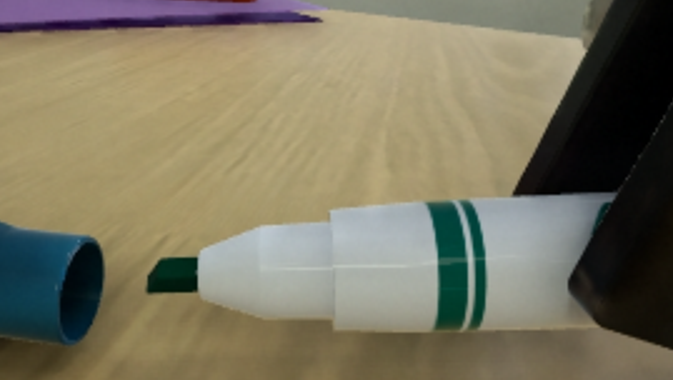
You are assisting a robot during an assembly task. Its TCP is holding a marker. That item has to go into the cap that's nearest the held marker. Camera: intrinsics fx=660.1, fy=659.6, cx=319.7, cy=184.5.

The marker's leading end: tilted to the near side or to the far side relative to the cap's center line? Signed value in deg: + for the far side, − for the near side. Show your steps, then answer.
If it were straight, the marker would be seen about 72° from end-on
It's seen about 77° from end-on
Its back end leans 77 - 72 = 5° to the far side, so its leading end points to the near side
So: -5
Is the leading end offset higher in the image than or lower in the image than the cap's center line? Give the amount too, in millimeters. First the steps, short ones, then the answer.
Leading end at (144, 279), cap at (82, 290)
Gap along the axis ≈ 8.4 mm
Pushed straight in, it lands at (82, 272)
Its miss has a component of 18.5 px toward the top of the picture
Scale that way ≈ 7.67 px/mm
Offset = 18.5 / 7.67 = 2.4 mm
So: Higher, 2.4 mm
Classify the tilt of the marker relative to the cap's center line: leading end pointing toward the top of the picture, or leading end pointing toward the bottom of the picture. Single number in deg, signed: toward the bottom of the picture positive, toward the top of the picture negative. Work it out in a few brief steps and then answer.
Leading end at (144, 279)
50 mm back along its center line: (521, 265)
If it were straight, that would be at (530, 327)
The difference has a component of 61.9 px toward the top of the picture
At about 7.77 px/mm, that's 61.9 / 7.77 = 8.0 mm
Its back end leans asin(8.0 / 50) = 9° that way, so its leading end points toward the bottom of the picture
So: 9
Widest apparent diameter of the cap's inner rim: 100 px
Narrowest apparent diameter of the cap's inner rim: 39 px
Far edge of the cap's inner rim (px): (101, 292)
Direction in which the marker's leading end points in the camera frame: [-1.00, 0.03, -0.03]
